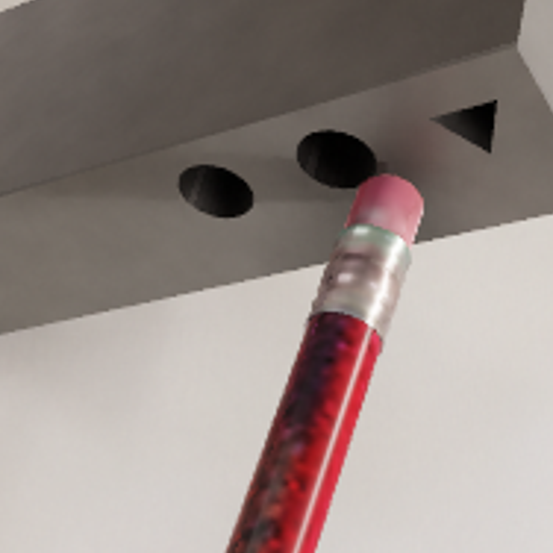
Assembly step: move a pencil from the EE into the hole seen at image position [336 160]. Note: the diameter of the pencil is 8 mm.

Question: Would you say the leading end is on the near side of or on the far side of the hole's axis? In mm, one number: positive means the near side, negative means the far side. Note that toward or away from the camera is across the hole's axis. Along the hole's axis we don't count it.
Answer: -0.4

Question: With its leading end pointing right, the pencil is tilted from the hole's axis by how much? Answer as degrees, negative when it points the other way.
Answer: +4

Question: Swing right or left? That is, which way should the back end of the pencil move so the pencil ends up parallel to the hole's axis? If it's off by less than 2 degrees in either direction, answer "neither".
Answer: right

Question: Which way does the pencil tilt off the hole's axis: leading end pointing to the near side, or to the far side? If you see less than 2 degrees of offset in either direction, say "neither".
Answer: neither
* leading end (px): [392, 193]
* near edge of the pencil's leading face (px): [399, 171]
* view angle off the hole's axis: 48 degrees
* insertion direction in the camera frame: [0.18, -0.81, 0.56]
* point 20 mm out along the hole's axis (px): [296, 309]
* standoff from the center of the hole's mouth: 2.3 mm
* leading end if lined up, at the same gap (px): [332, 176]
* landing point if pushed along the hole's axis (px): [396, 178]
